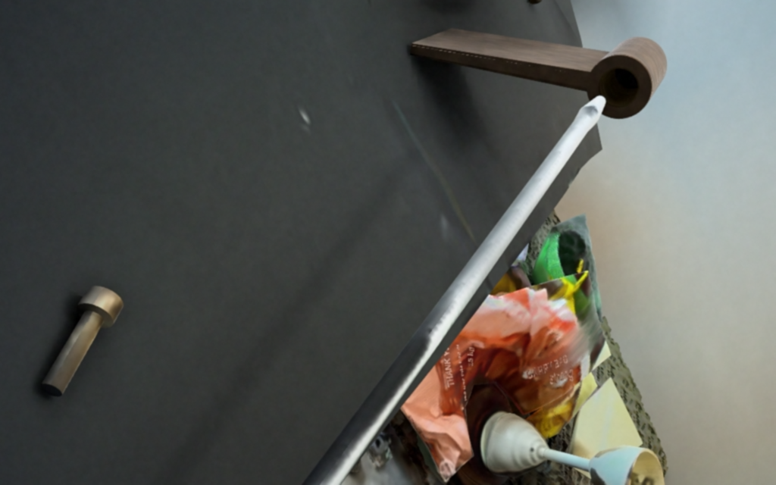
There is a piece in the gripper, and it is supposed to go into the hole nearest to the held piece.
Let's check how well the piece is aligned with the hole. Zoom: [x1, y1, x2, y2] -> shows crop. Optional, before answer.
[570, 50, 690, 170]
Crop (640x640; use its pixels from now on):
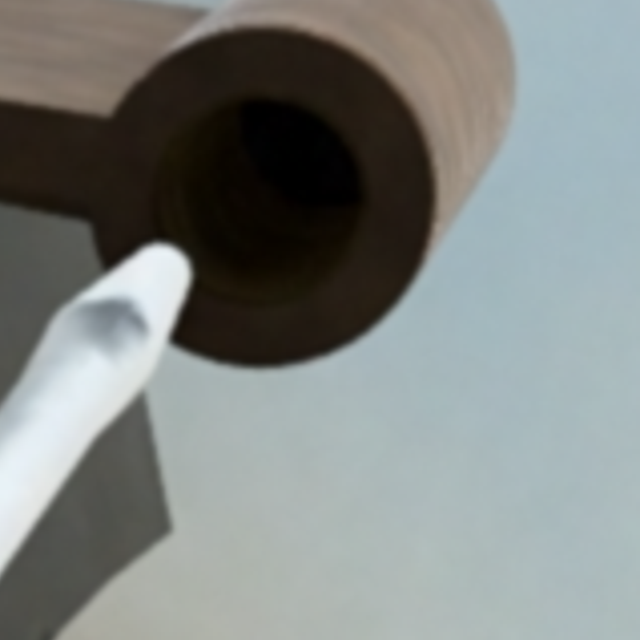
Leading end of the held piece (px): (160, 273)
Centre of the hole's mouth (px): (259, 200)
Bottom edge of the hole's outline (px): (251, 299)
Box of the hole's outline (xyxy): [159, 98, 361, 300]
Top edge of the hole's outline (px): (268, 98)
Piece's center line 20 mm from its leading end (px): (57, 418)
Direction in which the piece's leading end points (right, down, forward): [0.42, -0.46, 0.78]
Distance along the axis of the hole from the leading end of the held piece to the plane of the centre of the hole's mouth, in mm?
Unclear from nearly end-on: probably 11 to 40 mm. A side view would help.
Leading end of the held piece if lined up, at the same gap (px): (211, 255)
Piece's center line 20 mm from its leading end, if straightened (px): (90, 351)
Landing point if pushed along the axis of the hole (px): (210, 217)
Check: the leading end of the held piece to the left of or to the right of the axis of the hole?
Left
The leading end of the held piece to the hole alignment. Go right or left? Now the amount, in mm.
Right, 2.5 mm
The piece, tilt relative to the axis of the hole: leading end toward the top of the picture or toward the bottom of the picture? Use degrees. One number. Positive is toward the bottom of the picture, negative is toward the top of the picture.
-10
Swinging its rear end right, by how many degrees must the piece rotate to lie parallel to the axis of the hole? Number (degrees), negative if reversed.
4
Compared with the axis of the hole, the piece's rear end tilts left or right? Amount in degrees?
Left, 4°
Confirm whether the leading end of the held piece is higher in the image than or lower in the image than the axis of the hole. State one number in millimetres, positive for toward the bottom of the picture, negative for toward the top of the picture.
1.1
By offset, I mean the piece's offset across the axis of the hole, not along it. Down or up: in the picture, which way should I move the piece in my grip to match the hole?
up
